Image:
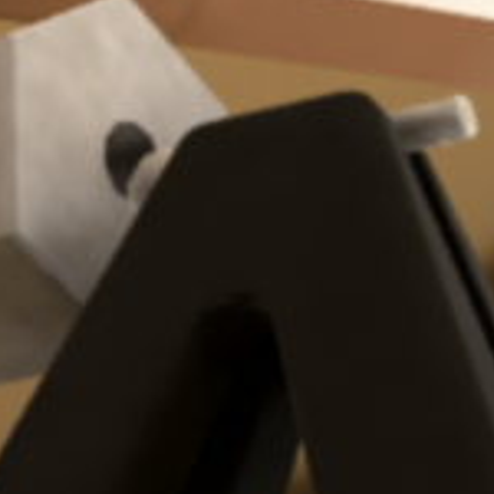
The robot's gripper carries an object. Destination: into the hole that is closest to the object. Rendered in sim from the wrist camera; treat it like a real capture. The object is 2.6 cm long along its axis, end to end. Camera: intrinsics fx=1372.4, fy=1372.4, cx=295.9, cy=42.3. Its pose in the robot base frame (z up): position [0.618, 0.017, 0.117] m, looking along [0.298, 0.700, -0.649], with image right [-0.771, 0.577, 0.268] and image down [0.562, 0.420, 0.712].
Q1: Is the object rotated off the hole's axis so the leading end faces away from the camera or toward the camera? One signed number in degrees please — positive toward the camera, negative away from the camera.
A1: 4

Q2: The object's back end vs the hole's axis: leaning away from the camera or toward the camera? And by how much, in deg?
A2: Away, 4 deg
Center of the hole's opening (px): (133, 162)
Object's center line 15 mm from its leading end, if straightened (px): (311, 148)
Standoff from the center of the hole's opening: 3.2 mm

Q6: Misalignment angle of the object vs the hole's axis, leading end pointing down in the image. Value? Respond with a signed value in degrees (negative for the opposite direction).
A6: -2

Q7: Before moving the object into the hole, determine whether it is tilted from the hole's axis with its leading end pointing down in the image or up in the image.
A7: Up
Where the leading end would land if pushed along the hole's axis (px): (108, 205)

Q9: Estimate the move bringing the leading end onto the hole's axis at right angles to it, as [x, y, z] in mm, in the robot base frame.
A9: [-1.5, 2.2, -4.1]

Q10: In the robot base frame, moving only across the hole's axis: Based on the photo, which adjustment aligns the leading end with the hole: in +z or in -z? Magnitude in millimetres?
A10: -z, 4.1 mm

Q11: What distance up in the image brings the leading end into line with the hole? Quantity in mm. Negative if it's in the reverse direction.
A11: 2.6

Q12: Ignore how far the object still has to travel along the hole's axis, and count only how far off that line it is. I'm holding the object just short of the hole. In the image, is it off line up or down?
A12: down

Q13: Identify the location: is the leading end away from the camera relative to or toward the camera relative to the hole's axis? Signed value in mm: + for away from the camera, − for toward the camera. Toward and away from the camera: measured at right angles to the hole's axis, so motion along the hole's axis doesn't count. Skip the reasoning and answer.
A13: -4.2

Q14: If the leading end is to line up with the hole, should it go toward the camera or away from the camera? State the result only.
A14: Away
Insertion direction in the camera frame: [-0.82, 0.27, 0.51]
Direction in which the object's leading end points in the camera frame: [-0.86, 0.24, 0.44]
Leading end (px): (141, 196)
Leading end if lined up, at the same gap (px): (165, 153)
